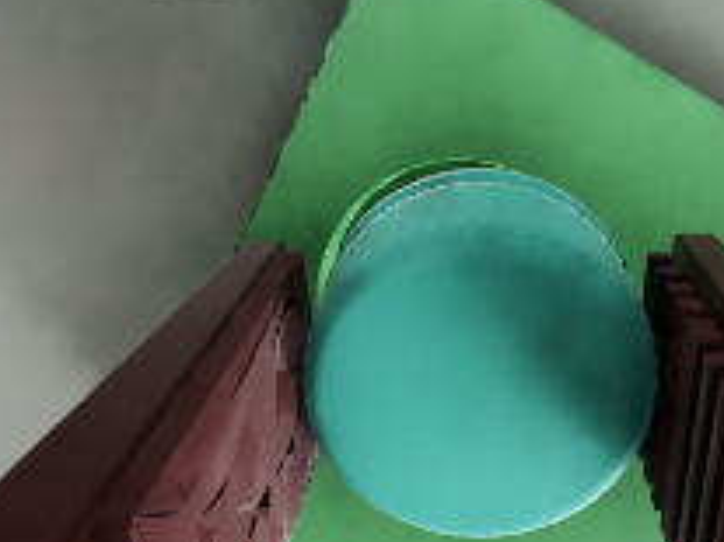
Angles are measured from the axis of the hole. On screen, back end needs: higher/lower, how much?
Higher, 13.5°

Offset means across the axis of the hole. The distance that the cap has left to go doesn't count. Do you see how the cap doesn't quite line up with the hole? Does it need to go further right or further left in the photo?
It needs to go further left.

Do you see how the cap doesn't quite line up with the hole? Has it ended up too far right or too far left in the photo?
It's ended up too far right.
